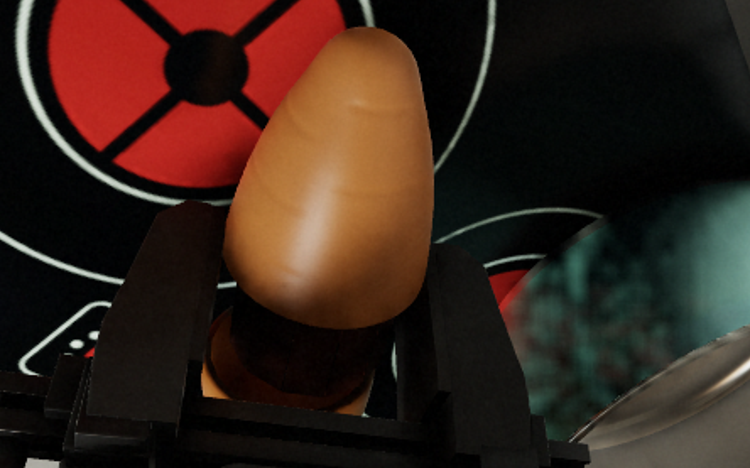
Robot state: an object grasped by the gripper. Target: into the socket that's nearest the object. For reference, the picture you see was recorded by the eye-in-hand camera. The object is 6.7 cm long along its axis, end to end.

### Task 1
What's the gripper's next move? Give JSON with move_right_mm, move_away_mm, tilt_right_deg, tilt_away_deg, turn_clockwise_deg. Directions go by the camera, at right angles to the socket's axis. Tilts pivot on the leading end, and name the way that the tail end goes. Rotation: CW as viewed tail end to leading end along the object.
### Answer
{"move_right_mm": -3.1, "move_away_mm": 2.4, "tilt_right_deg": -5, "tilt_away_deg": 0, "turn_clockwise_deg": 0}
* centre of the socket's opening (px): [290, 350]
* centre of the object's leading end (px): [306, 336]
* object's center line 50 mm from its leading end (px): [356, 129]
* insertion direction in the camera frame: [-0.14, 0.72, 0.68]
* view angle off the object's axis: 43.8°
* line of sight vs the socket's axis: 42.8°
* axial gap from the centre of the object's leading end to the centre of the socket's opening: 7.3 mm
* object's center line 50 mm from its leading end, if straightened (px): [330, 124]
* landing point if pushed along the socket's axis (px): [304, 360]
